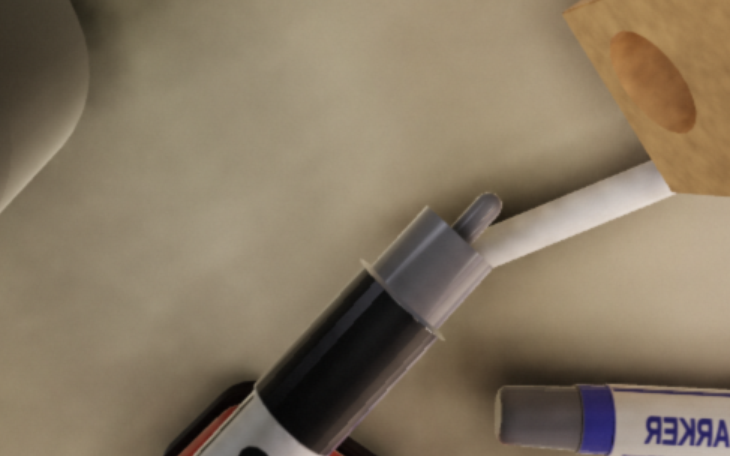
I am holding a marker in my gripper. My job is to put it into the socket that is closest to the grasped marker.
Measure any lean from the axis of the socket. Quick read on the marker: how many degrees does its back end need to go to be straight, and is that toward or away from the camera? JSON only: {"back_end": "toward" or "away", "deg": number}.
{"back_end": "toward", "deg": 10.3}
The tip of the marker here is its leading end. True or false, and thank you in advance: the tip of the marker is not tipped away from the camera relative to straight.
True
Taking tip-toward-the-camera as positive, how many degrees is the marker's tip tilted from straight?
10.3 degrees
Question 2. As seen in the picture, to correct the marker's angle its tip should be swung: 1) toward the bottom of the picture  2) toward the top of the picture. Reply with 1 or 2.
1
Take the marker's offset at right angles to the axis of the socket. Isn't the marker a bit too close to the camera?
No
